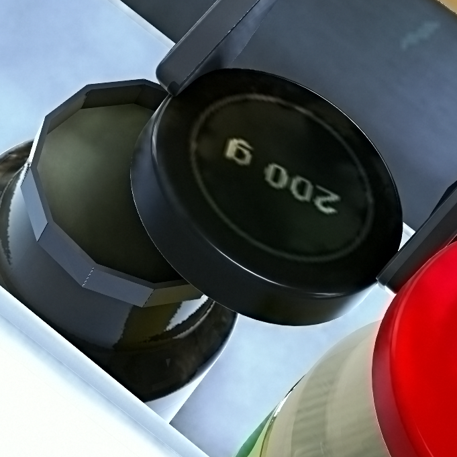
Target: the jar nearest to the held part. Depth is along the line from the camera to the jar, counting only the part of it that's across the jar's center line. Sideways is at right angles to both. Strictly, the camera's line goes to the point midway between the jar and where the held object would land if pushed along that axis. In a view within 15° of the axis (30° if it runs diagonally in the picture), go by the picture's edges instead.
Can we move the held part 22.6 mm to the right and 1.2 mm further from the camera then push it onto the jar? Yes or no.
No. That move goes the wrong way. Tilt the held part's back end 2° to the left and 10° nearer to the camera, pivoting on its leading end. Move the held part 22.6 mm to the left and 1.2 mm further from the camera. Then slide it straight on.

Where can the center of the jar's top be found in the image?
(149, 181)

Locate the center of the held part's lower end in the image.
(257, 208)

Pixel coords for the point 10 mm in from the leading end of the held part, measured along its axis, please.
(278, 181)

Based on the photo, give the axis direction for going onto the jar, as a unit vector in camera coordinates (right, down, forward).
[-0.35, 0.48, 0.81]

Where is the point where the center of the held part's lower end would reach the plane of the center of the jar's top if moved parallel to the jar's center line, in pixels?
(234, 242)

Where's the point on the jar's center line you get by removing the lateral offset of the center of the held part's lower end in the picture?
(170, 146)

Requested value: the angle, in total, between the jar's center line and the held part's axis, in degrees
10°
